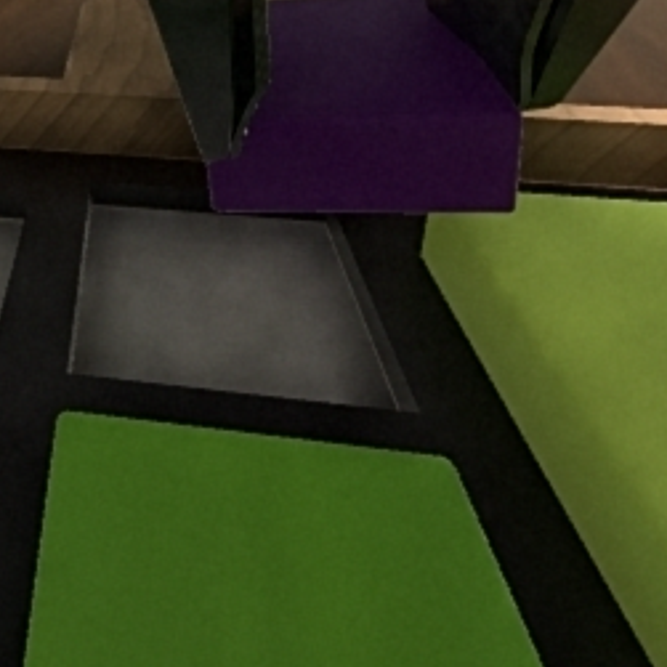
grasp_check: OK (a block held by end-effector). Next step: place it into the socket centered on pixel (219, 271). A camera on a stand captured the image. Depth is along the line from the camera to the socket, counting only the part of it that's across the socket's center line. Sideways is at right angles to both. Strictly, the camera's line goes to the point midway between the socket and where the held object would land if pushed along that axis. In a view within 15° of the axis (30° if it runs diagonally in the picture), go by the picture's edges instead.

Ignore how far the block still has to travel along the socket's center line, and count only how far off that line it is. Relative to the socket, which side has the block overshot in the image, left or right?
Right

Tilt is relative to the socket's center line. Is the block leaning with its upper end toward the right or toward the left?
Its upper end is leaning toward the left.

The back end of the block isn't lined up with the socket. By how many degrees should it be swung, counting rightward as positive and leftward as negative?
+7°

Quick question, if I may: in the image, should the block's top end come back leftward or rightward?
It should come back 7° rightward.

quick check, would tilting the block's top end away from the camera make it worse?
no

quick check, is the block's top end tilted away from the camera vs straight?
no

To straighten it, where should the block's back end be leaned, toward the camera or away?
It should be leaned away from the camera.

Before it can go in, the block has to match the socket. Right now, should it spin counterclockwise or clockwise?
counterclockwise

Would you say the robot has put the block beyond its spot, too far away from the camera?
Yes

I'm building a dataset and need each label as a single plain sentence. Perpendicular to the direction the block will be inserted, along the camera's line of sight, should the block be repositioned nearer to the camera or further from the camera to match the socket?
It should be repositioned nearer to the camera.
